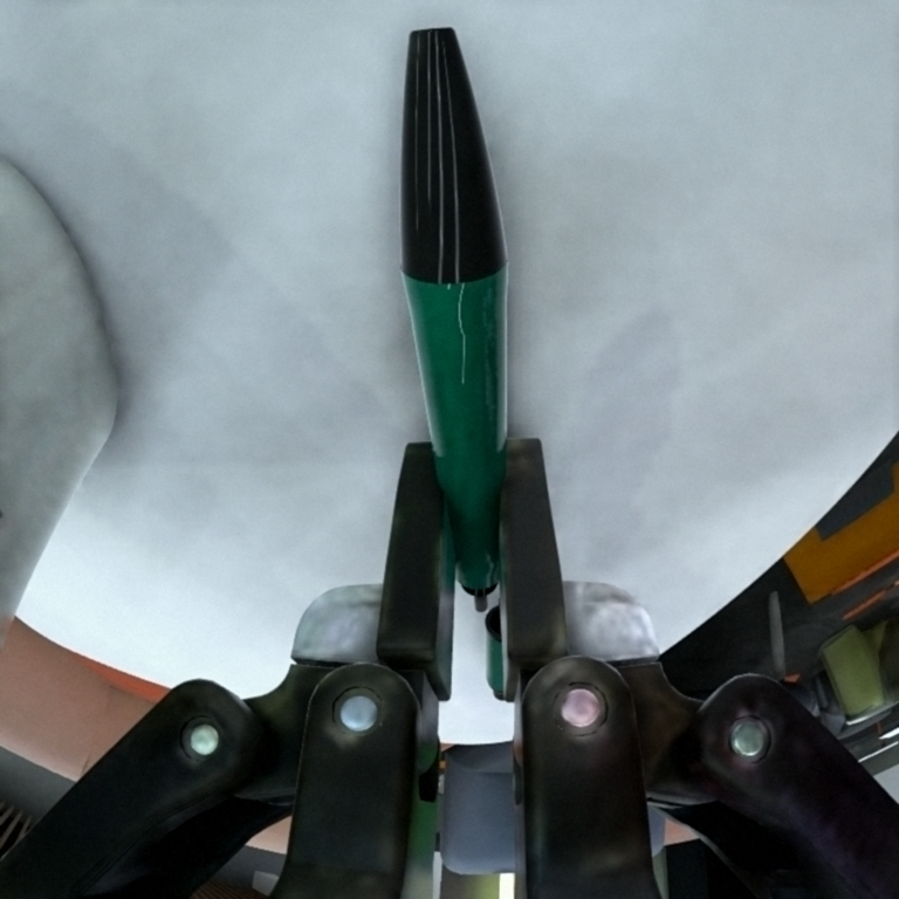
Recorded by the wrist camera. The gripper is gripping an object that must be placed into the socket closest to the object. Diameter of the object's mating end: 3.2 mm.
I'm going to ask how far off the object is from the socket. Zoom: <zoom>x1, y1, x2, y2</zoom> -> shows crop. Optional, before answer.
<zoom>390, 510, 600, 720</zoom>
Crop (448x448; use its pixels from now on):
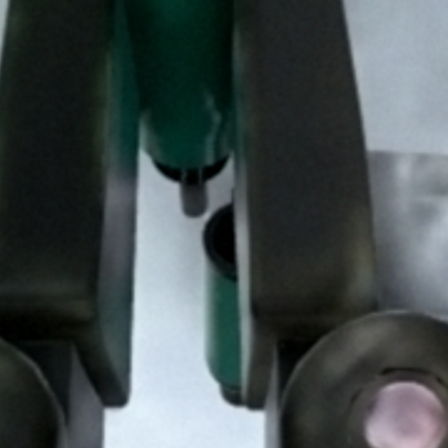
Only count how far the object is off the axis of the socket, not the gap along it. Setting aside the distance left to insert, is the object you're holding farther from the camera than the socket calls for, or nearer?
Nearer
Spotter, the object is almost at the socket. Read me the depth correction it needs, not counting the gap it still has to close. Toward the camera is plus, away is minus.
-3.4 mm
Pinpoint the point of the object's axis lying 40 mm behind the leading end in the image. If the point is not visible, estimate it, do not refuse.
(181, 16)
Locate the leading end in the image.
(194, 205)
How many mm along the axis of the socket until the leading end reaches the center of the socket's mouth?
13.4 mm
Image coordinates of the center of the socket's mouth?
(246, 236)
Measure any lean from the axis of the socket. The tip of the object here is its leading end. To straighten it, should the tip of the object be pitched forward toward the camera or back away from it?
The tip should be pitched forward toward the camera.
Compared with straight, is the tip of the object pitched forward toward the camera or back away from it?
The tip is pitched back away from the camera.
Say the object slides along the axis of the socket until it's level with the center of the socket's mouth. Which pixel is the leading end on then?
(197, 261)
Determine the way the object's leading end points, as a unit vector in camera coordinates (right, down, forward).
[0.08, 0.66, 0.75]
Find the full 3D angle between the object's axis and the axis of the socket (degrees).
10 degrees
